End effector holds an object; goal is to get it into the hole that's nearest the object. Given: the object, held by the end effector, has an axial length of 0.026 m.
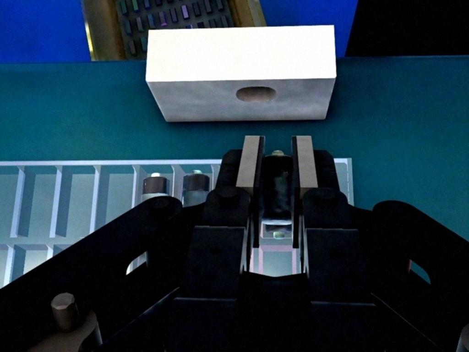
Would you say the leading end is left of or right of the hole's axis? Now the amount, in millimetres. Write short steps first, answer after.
Leading end at (277, 151), hole at (256, 94)
Gap along the axis ≈ 25.2 mm
Pushed straight in, it lands at (276, 89)
Its miss has a component of 20.6 px right
Scale that way ≈ 2.59 px/mm
Offset = 20.6 / 2.59 = 8.0 mm
So: 8.0 mm right

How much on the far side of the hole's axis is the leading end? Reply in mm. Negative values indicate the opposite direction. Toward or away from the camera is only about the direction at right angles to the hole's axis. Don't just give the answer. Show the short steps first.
Leading end at (277, 151), hole at (256, 94)
Gap along the axis ≈ 25.2 mm
Pushed straight in, it lands at (276, 89)
Its miss has a component of 4.7 px towards the camera
Scale that way ≈ 1.12 px/mm
Offset = 4.7 / 1.12 = 4.2 mm
So: -4.2
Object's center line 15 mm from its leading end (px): (277, 191)
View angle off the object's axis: 71°
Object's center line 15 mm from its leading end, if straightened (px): (278, 191)
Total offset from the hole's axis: 9.0 mm
